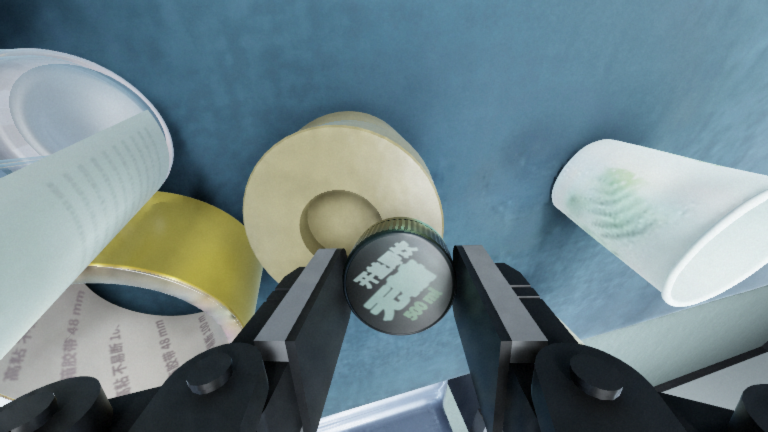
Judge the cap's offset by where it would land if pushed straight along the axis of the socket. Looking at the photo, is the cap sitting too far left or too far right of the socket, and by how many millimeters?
Too far right, 22.4 mm
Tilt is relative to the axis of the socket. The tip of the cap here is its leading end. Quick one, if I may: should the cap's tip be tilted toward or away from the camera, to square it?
Toward
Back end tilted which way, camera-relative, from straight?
Toward the camera.
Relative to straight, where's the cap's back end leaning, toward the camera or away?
It's leaning toward the camera.
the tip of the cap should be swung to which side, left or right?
left
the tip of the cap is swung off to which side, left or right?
right
